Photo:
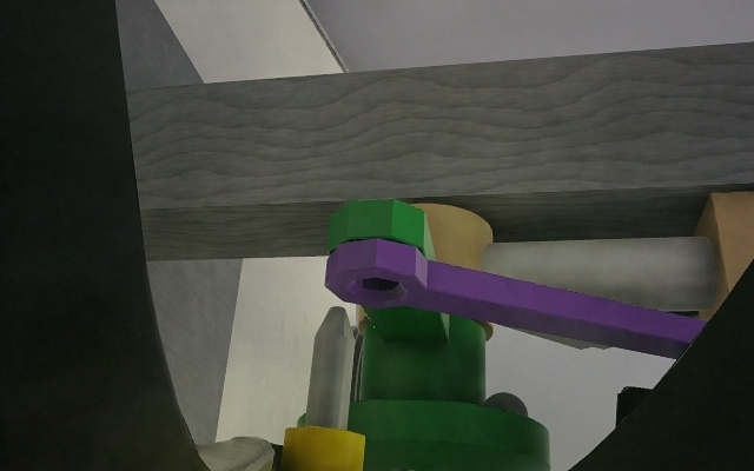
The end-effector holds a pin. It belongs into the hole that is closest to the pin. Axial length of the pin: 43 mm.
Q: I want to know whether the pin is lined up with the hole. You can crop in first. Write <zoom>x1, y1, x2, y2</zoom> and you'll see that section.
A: <zoom>210, 221, 460, 471</zoom>
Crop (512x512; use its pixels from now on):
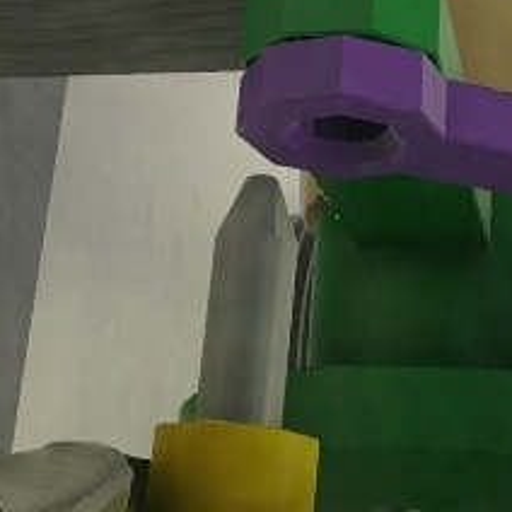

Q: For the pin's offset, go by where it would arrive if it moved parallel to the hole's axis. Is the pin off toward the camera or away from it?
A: toward

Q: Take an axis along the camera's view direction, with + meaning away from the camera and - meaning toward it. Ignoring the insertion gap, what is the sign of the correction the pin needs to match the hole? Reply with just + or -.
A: +

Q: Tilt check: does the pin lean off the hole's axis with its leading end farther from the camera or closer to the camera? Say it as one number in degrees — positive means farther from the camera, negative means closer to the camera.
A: -1

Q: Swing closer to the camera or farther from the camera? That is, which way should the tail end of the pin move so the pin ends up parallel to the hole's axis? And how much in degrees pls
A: Closer, 1°
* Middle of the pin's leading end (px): (262, 177)
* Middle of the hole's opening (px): (342, 139)
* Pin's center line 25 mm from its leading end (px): (232, 474)
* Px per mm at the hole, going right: 11.2
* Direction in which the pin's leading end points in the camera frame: [0.08, -0.91, 0.42]
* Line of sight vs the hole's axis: 68°
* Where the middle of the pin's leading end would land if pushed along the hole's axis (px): (267, 123)
